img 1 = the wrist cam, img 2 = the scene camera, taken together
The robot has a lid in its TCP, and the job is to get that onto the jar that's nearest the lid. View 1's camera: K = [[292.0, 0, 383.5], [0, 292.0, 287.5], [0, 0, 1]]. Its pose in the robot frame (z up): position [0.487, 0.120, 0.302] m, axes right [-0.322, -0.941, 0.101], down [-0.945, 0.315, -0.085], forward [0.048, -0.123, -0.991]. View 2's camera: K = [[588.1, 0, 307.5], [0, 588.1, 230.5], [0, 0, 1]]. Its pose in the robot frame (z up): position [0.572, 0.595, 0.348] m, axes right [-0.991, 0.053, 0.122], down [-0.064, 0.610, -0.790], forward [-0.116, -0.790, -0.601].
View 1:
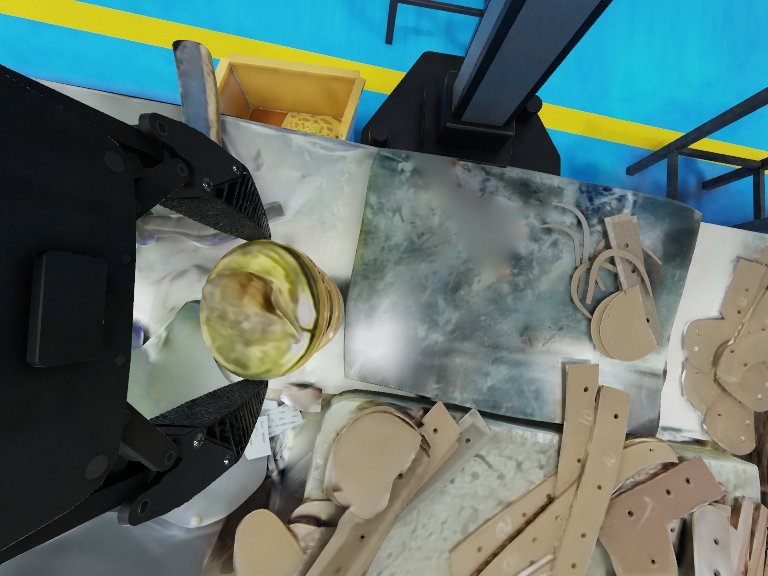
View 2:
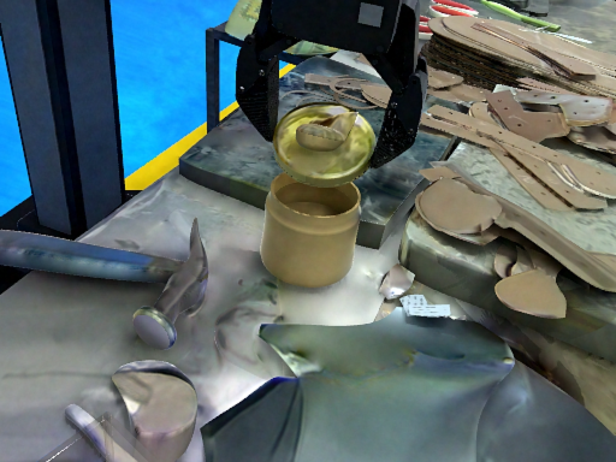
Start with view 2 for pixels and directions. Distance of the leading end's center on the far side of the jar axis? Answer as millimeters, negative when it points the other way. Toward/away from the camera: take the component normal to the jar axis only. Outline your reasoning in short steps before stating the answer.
View 2: leading end at (323, 146), jar at (315, 190)
View 1: leading end at (267, 308), jar at (284, 308)
Let g be the gap along the axis, d the offset away from view 2's camera, and s the offset to the right in view 2
s ≈ 0.9 mm
In view 2 it looks 36.8 mm out along the axis: 0.84 g + 0.54 d = 36.8
In view 1 it looks 9.9 mm out along the axis: 0.23 g - 0.95 d - 0.23 s = 9.9
Solving: g = 43.8 mm, d = 0.0 mm
=> 0.0
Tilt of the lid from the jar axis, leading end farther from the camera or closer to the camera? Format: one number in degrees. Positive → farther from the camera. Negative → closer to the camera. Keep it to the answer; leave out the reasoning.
20
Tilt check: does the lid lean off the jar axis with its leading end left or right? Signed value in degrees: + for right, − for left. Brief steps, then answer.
Leading end at (323, 146)
30 mm back along its center line: (325, 121)
If it were straight, that would be at (329, 113)
The difference has a component of 2.0 px left
At about 1.27 px/mm, that's 2.0 / 1.27 = 1.6 mm
Its tail end leans asin(1.6 / 30) = 3° that way, so its leading end points right
=> 3
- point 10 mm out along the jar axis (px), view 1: (281, 308)
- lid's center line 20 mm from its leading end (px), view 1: (244, 308)
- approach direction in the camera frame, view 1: [-0.10, 0.08, 0.99]
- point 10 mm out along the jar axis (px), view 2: (317, 181)
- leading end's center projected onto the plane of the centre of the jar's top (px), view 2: (316, 191)
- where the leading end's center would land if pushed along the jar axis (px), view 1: (284, 309)
